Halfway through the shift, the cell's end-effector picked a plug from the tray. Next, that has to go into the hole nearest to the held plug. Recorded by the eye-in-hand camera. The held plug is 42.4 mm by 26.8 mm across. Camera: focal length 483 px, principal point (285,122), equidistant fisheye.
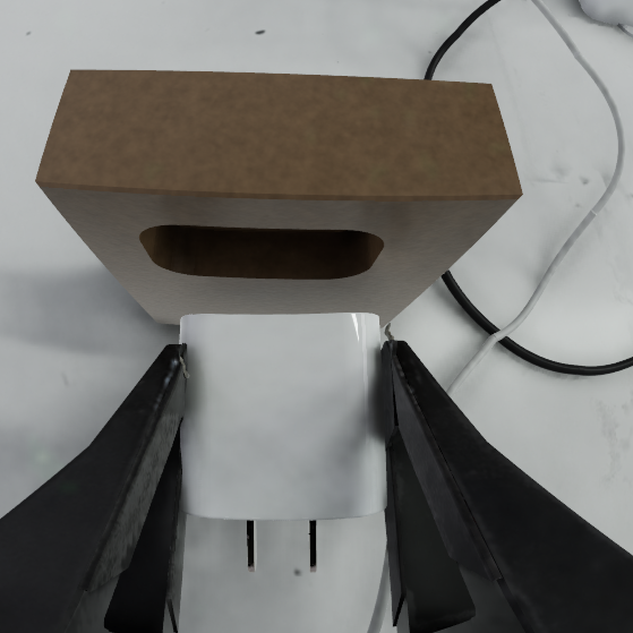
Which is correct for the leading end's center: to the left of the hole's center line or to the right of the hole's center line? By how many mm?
right, 4 mm

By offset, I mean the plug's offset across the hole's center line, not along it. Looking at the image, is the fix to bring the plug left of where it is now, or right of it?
The fix is to bring it left.

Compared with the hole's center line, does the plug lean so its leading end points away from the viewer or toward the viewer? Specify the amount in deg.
toward, 3.3°

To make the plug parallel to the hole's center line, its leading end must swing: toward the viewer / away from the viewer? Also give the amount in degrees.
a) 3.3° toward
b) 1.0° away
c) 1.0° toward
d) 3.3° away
d

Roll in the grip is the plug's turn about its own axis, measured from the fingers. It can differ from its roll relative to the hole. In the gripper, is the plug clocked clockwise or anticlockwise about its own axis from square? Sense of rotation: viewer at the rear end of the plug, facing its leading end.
anticlockwise

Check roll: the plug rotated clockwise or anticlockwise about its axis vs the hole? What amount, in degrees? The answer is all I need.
anticlockwise, 3.7°

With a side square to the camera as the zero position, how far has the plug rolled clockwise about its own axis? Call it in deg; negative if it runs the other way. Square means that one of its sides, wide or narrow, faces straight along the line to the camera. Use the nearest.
-1.6

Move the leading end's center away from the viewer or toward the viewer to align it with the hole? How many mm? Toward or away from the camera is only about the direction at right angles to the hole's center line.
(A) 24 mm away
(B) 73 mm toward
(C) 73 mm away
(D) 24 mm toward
D

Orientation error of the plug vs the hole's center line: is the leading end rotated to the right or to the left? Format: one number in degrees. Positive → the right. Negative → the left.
-1.0
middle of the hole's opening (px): (261,257)
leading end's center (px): (280,323)
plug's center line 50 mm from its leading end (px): (282,539)
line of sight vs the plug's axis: 81.7°
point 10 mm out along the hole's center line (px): (259,309)
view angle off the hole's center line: 70.6°
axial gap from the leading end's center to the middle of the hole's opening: 8 mm
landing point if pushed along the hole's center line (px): (280,291)
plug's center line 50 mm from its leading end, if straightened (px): (278,542)
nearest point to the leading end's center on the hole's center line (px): (260,296)
